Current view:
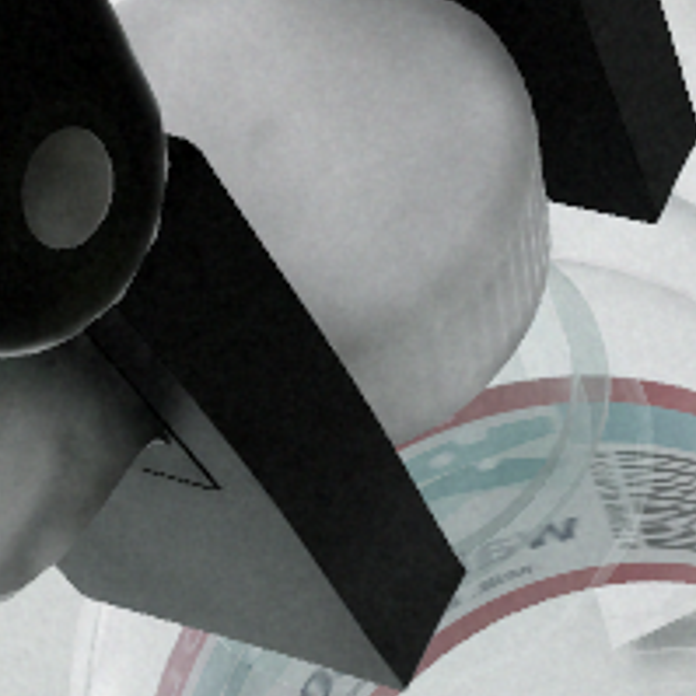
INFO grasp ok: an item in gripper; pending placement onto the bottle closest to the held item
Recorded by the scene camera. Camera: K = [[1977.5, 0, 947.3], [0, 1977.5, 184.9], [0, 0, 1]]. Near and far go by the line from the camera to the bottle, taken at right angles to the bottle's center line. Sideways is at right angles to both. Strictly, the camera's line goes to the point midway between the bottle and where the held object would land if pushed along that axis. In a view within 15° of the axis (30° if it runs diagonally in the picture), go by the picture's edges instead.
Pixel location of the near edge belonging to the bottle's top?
[470, 572]

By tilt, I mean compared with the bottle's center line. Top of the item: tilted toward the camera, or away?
Toward

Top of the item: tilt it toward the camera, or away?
Away

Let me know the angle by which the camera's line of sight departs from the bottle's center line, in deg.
37 degrees

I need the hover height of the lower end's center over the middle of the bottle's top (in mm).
15.5 mm

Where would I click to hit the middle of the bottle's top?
[381, 400]

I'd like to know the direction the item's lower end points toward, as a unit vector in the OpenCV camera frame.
[-0.11, 0.56, 0.82]

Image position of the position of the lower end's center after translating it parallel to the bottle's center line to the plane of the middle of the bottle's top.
[379, 398]

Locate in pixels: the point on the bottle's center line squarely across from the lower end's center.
[306, 252]

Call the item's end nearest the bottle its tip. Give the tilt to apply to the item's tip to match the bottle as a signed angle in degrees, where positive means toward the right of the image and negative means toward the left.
+6°

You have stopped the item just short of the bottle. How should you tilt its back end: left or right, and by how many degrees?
Left, 6°

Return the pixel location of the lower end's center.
[303, 251]

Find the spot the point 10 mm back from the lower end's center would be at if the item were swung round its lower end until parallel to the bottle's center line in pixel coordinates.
[245, 138]

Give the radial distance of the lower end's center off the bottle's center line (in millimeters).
0.2 mm
